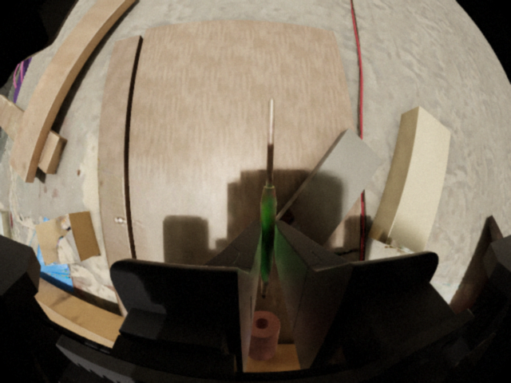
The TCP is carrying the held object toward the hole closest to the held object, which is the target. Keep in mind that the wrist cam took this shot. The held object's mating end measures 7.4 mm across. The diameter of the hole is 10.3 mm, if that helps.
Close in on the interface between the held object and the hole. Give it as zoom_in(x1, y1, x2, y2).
zoom_in(190, 250, 310, 370)
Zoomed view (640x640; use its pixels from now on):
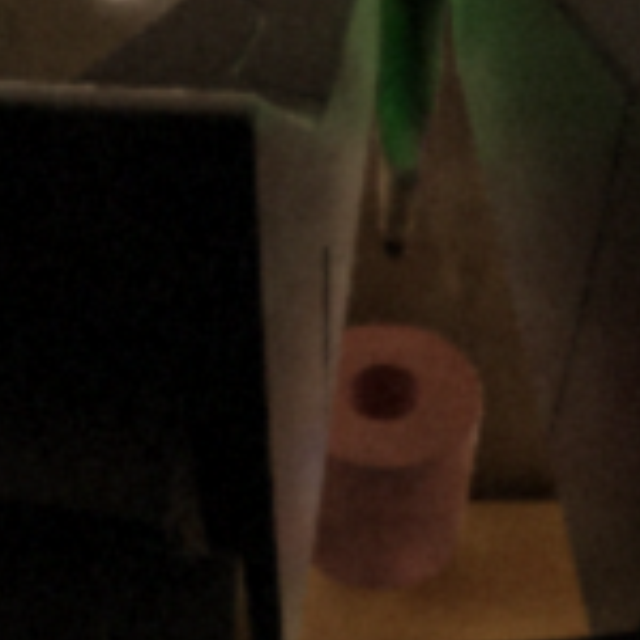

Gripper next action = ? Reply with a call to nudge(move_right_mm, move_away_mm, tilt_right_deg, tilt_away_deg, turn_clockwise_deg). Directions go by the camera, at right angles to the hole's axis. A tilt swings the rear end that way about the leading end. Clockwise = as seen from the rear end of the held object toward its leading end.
nudge(-0.4, 2.4, -1, -1, 0)
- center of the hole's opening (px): [384, 392]
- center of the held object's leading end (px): [394, 251]
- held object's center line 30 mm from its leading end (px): [406, 46]
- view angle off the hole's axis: 36.7°
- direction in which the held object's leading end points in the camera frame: [-0.02, 0.96, 0.27]
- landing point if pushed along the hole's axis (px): [387, 405]
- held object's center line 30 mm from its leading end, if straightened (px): [403, 50]
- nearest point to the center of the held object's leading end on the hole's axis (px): [392, 237]
